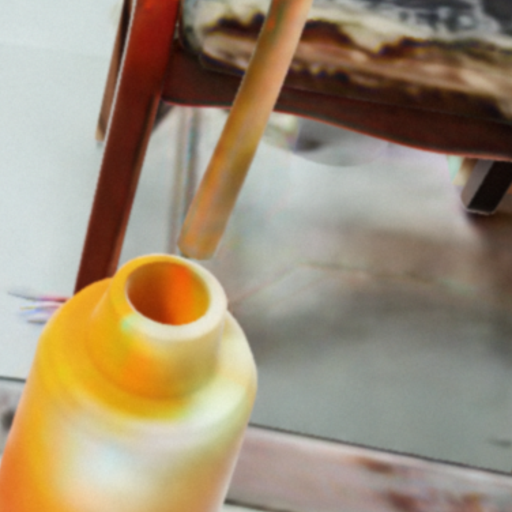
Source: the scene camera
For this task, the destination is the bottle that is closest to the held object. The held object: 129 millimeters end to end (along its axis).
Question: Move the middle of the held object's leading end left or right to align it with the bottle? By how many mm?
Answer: Left, 2 mm

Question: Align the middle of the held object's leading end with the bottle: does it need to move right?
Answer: No

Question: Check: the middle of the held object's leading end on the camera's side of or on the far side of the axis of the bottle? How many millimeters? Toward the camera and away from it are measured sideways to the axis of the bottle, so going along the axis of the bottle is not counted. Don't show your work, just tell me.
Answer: Camera's side, 1 mm

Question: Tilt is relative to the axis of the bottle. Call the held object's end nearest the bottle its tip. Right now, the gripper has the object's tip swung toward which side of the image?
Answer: Left

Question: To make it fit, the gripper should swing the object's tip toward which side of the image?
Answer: Right
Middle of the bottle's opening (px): [168, 293]
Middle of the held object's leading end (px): [195, 249]
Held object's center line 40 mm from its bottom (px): [264, 58]
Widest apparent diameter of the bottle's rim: 85 px
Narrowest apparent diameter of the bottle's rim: 60 px
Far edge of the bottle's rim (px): [177, 264]
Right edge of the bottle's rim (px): [209, 306]
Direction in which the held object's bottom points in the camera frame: [-0.12, 0.67, 0.74]
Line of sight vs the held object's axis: 46°

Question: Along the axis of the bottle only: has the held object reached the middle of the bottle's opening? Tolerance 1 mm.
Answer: No
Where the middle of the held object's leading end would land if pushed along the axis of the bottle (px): [179, 299]
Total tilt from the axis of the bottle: 2°
